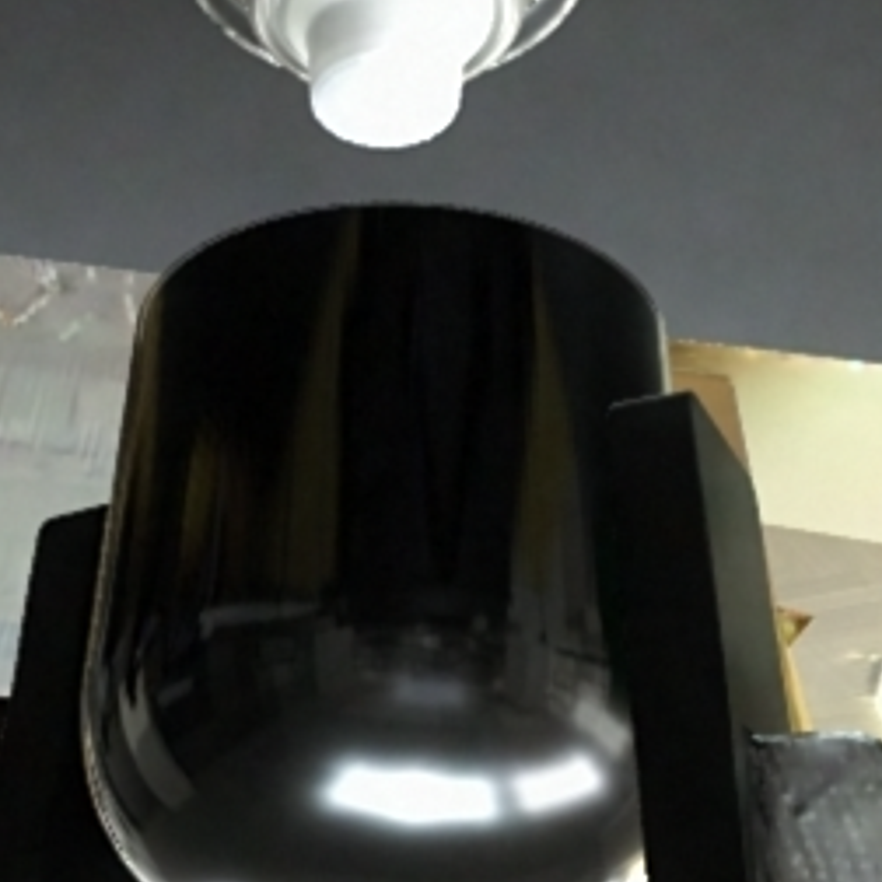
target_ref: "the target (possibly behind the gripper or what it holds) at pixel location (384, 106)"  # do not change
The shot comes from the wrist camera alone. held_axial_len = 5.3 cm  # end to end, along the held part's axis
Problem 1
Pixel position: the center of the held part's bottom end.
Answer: x=400, y=354
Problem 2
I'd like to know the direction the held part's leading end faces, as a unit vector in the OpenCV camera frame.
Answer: [0.03, -0.77, 0.63]
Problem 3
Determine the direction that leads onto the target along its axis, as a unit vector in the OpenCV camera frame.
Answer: [0.01, -0.79, 0.61]
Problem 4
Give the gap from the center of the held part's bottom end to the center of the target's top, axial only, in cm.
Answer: 2.84 cm
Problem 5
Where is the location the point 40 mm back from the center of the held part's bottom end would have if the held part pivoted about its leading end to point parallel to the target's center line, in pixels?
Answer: x=399, y=784
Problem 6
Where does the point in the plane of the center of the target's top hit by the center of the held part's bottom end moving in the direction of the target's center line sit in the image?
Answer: x=400, y=131
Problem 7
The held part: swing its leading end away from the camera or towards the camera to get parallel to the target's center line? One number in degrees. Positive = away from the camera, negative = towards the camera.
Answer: -1
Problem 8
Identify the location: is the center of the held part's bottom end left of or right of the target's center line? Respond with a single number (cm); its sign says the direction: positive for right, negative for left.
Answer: 0.18
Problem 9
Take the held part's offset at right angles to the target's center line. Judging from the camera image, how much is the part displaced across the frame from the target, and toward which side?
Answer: 1.8 mm toward the right
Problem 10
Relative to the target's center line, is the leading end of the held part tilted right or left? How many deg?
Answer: right, 1 degree
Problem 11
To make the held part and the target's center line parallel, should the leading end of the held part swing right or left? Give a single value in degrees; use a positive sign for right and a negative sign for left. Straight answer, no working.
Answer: -1
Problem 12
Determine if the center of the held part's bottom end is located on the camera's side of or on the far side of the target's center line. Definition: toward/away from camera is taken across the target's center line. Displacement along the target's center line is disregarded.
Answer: far side
